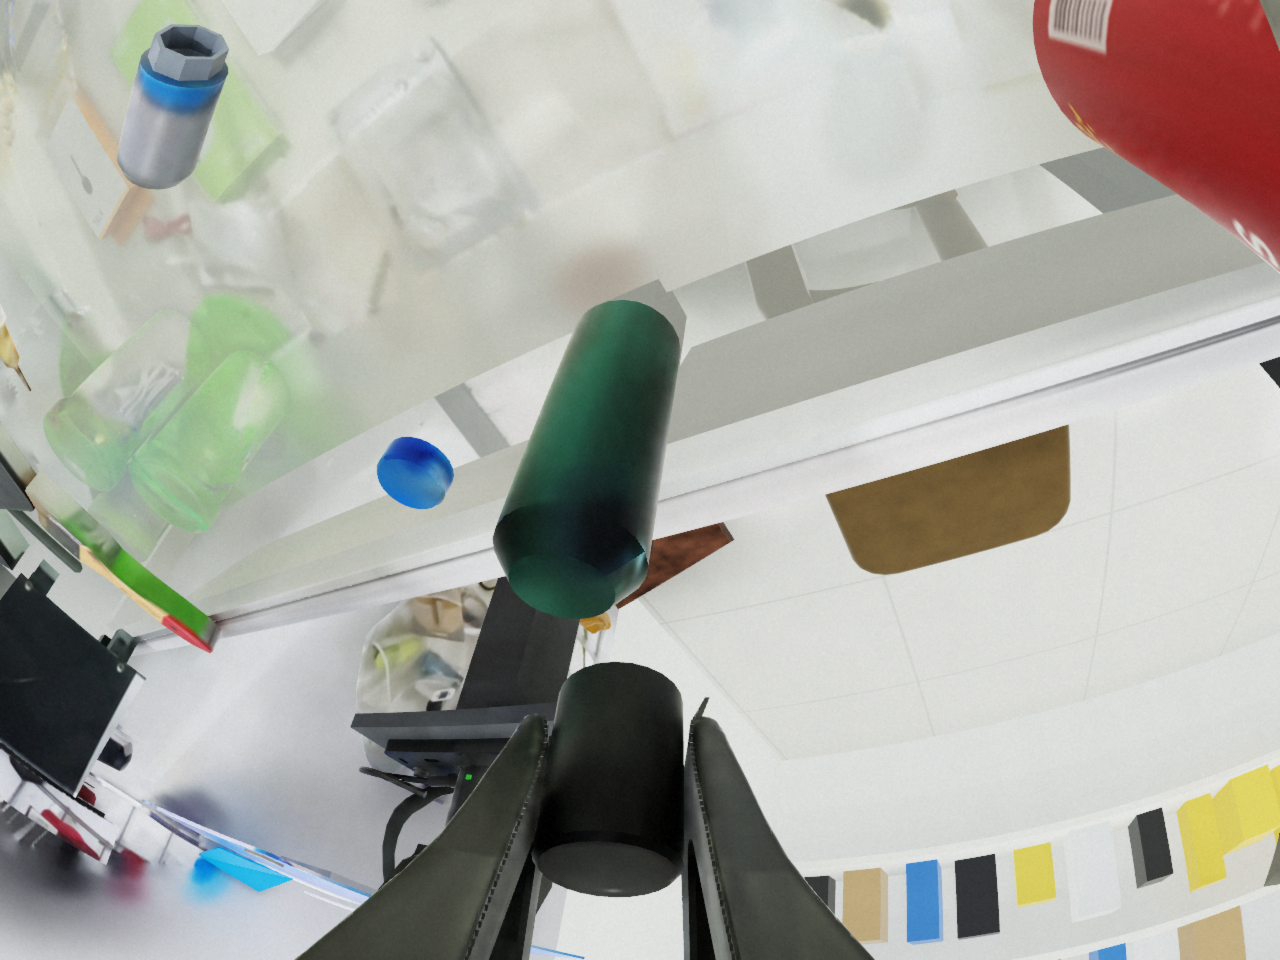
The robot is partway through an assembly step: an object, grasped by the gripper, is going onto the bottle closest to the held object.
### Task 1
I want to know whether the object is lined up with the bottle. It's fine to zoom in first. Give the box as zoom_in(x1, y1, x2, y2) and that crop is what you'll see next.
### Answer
zoom_in(290, 380, 870, 960)
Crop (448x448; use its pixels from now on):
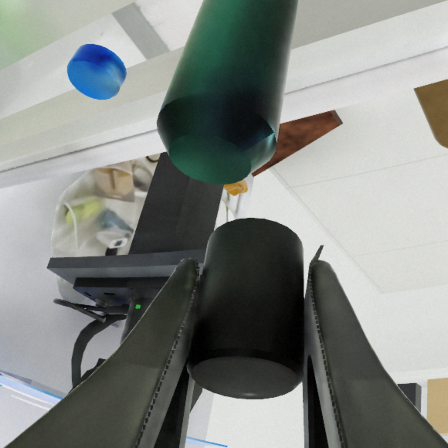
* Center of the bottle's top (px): (209, 160)
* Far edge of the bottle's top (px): (206, 184)
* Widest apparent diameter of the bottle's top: 91 px
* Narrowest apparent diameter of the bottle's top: 50 px
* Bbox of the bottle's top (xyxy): [165, 131, 254, 185]
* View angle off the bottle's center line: 56°
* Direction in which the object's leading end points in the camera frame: [0.04, -0.49, 0.87]
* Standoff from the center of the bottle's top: 15.9 mm
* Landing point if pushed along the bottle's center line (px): (265, 190)
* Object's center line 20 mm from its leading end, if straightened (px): (240, 336)
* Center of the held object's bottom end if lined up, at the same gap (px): (193, 222)
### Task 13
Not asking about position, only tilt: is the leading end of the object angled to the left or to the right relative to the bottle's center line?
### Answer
Left
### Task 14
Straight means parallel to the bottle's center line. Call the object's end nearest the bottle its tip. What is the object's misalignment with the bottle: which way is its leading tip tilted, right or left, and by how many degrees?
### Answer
Left, 2 degrees
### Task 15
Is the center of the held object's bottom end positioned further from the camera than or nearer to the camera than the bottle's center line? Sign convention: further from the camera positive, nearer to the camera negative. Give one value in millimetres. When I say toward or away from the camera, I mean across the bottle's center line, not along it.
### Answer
7.4
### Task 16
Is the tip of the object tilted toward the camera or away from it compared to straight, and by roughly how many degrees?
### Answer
Away from the camera, 15°
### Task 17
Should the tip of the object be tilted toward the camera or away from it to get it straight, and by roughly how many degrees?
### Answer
Toward the camera, 15°
